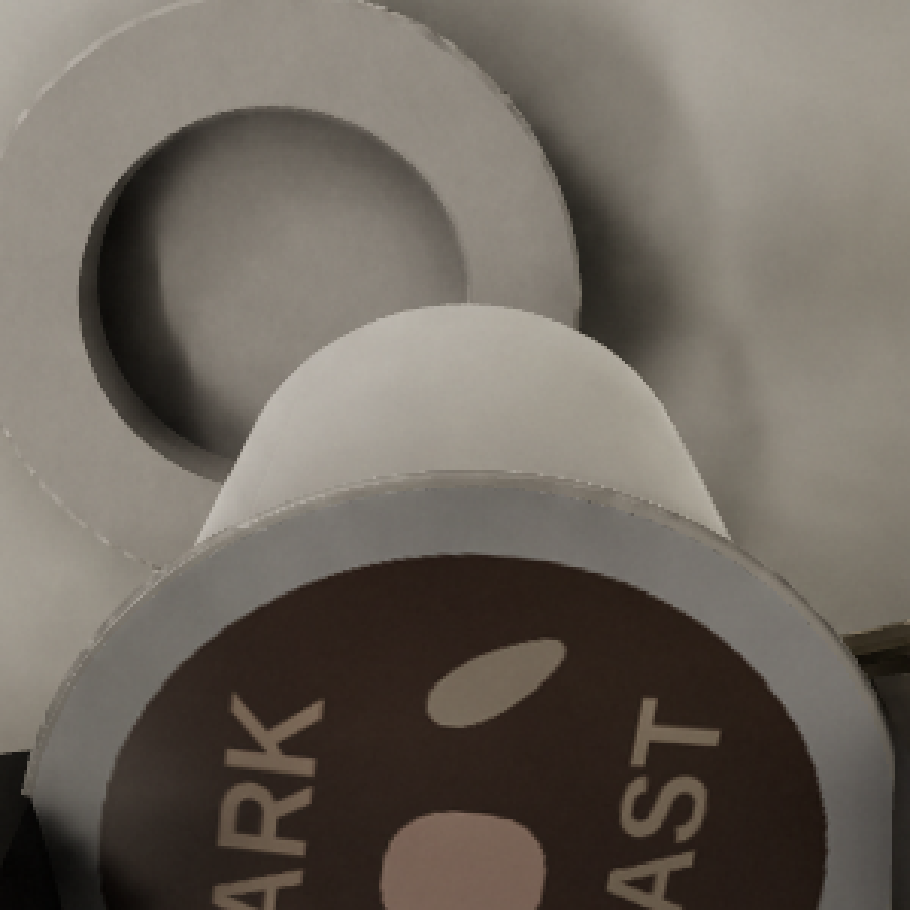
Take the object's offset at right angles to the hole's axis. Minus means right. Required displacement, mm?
19.2 mm

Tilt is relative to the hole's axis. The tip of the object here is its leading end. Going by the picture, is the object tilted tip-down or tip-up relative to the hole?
tip-up

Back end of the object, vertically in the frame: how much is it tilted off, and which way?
13°, down

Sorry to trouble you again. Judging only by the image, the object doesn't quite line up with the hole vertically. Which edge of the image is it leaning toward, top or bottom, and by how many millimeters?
Bottom, 10.7 mm
